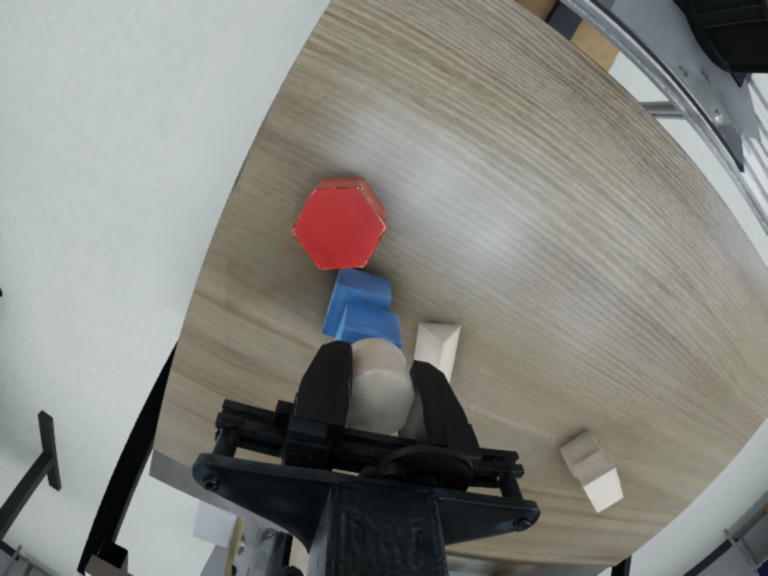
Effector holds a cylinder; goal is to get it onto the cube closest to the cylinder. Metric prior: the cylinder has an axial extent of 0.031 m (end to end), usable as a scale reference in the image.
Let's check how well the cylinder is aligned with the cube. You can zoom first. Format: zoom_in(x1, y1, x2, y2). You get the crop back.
zoom_in(290, 300, 460, 470)
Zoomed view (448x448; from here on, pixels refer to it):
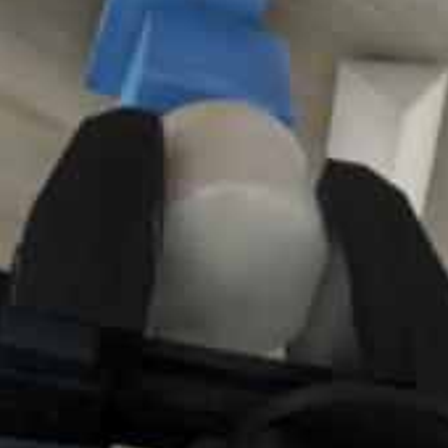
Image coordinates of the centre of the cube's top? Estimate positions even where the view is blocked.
(194, 162)
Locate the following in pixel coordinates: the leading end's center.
(217, 179)
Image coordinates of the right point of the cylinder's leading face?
(306, 178)
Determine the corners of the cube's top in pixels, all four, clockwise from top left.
(142, 70), (298, 116), (242, 244), (96, 205)
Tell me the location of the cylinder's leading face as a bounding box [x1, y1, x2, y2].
[128, 97, 305, 254]
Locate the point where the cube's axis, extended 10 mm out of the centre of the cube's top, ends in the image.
(193, 195)
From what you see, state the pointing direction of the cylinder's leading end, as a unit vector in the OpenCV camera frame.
[-0.08, -0.26, 0.96]
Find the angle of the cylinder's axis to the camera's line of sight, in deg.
27°
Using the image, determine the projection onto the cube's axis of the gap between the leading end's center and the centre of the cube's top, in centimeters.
0.82 cm
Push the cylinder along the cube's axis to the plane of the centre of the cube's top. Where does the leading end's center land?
(217, 152)
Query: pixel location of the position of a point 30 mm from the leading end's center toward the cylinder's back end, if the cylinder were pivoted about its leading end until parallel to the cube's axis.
(218, 298)
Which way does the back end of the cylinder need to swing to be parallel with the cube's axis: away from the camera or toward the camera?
away
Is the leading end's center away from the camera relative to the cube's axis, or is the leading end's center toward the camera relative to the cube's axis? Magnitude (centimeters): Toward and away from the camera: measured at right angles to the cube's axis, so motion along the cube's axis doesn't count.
toward, 0.22 cm
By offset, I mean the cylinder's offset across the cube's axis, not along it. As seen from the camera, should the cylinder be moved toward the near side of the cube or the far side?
far
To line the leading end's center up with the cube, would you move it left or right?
left
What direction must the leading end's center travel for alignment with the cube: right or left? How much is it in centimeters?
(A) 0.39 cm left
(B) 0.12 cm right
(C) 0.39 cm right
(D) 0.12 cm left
A
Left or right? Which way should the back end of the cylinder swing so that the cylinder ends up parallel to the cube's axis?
left
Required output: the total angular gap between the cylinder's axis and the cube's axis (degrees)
8°
